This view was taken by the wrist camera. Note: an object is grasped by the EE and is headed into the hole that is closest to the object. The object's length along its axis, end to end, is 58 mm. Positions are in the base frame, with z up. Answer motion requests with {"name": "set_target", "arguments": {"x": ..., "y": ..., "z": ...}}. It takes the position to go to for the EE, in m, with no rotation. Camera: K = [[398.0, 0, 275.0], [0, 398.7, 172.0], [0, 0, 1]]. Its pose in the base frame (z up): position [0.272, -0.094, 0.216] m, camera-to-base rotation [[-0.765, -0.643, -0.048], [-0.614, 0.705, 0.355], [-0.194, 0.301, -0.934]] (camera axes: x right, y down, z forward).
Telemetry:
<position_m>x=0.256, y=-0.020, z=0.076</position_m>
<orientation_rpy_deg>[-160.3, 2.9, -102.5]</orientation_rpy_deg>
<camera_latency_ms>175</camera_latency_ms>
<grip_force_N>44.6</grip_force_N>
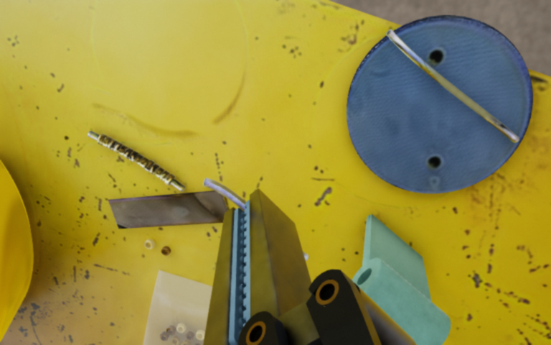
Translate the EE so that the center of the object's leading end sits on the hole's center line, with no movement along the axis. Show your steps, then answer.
Now at x=0.256, y=-0.020, z=0.076
Move by x=0.000, y=-0.009, z=-0.005
x: 0.256 + 0.000 = 0.256
y: -0.020 - 0.009 = -0.029
z: 0.076 - 0.005 = 0.071
Answer: {"name": "set_target", "arguments": {"x": 0.256, "y": -0.029, "z": 0.071}}
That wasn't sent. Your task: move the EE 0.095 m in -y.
{"name": "set_target", "arguments": {"x": 0.256, "y": -0.115, "z": 0.076}}
